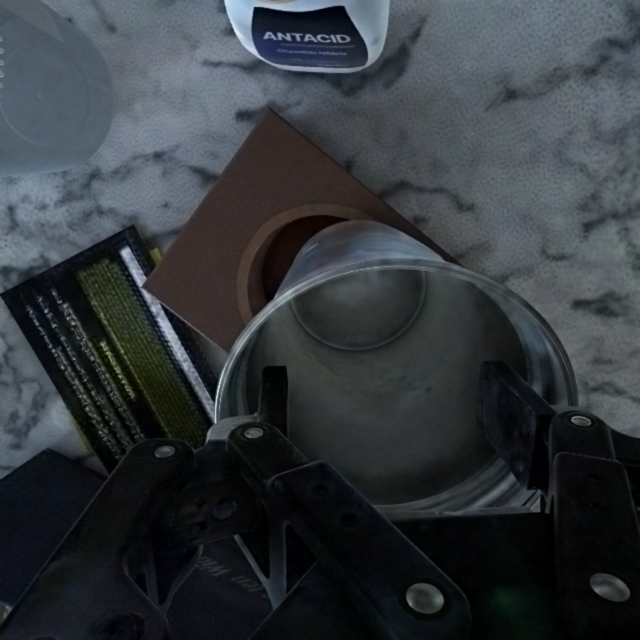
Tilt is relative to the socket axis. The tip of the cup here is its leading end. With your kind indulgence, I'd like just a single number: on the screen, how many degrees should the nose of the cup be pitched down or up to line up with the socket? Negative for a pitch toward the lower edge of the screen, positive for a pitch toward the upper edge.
-9°

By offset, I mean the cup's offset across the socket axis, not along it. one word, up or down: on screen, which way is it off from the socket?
up

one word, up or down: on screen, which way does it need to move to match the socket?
down

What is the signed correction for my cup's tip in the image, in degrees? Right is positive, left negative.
6°

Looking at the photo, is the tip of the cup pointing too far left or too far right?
It's pointing too far left.

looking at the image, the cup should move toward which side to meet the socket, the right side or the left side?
the left side
